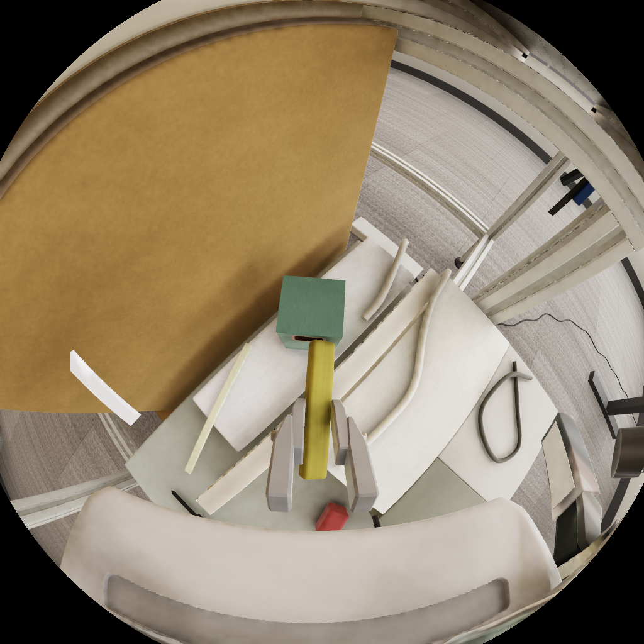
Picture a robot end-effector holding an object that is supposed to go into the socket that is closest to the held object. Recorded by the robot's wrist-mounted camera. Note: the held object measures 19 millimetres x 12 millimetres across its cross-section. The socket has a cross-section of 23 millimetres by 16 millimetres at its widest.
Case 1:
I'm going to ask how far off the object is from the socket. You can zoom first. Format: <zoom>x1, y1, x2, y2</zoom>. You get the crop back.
<zoom>250, 320, 360, 430</zoom>
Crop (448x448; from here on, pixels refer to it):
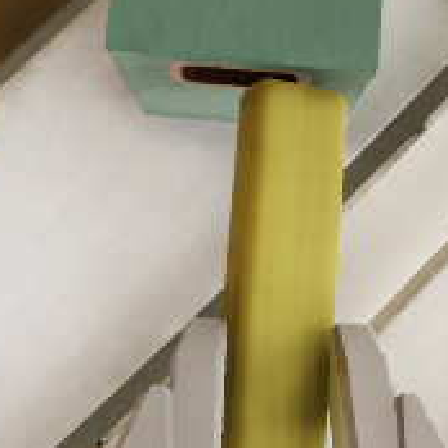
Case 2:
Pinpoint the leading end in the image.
x=294, y=89
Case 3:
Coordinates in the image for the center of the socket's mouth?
x=239, y=78
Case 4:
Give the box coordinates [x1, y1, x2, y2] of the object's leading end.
[239, 73, 350, 103]
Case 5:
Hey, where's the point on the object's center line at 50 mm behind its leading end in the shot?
x=275, y=352
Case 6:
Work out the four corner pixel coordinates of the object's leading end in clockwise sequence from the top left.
x=239, y=87, x=262, y=73, x=350, y=91, x=323, y=103
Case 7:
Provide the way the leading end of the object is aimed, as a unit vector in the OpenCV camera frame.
[0.07, -0.93, 0.36]
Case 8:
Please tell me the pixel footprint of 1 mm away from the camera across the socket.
1.1
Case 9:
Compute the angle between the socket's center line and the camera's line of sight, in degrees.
78 degrees
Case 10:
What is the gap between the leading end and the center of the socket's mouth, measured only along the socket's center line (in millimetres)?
2.0 mm
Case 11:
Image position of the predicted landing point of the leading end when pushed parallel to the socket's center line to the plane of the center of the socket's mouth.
x=295, y=79
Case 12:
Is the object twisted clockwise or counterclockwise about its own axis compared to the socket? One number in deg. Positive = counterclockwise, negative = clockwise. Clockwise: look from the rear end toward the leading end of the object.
-23
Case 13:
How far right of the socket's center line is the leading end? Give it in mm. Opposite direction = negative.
10.8
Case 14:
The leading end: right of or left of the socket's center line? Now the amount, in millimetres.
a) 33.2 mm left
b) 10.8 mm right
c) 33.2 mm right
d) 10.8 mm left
b
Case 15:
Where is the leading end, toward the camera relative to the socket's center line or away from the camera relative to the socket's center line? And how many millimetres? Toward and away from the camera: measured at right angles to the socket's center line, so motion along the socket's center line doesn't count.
Can't tell exactly from this view: probably between 6.0 mm toward and 5.0 mm away. A closer look or another angle would help.
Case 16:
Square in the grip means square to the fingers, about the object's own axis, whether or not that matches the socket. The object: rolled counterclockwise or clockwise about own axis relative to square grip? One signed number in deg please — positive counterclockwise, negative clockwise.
-21
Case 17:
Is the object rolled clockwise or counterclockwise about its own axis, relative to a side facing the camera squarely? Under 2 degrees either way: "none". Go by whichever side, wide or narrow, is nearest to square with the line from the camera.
Clockwise
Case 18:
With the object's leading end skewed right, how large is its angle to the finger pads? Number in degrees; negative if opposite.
2
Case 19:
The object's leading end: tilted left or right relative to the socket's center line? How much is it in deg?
0 degrees
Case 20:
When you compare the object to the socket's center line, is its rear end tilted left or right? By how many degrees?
0 degrees
